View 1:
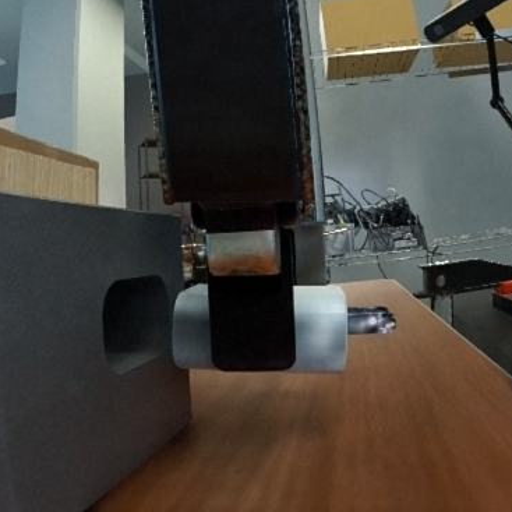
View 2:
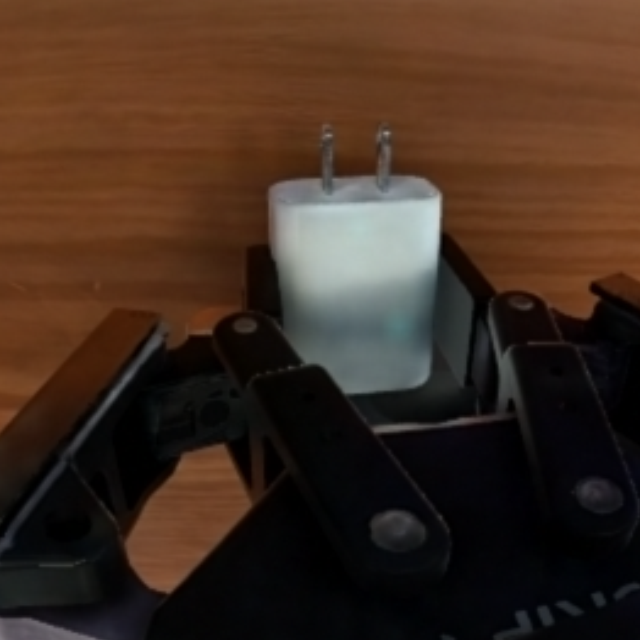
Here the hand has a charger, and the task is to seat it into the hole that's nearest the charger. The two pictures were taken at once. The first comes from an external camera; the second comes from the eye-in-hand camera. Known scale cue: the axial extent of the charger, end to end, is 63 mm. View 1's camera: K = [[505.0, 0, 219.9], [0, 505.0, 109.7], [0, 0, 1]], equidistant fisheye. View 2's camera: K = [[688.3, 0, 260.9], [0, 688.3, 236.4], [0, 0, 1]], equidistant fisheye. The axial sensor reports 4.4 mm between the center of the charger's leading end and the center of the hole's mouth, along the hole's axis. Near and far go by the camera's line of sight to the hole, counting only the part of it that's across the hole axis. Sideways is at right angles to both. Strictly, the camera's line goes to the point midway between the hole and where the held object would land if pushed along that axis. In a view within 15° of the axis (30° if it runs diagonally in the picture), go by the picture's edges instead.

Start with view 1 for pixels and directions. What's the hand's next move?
Tilt the charger's back end 3° up in the image and 8° towards the camera, pivoting on its leading end. Shift the charger 24.7 mm towards the camera. Then push it straight in.
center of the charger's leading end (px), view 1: (187, 323)
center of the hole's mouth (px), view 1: (140, 321)
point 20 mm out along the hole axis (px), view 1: (210, 322)
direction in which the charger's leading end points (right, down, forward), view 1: [-0.99, 0.02, 0.17]
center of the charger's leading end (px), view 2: (352, 370)
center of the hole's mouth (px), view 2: (443, 396)
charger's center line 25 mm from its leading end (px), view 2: (353, 279)
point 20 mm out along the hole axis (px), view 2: (461, 330)
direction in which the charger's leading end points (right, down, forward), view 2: [0.04, 0.94, 0.33]
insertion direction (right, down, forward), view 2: [-0.09, 0.92, 0.39]
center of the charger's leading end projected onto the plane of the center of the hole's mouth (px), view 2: (349, 384)
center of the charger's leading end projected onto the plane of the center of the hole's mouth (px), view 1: (174, 323)
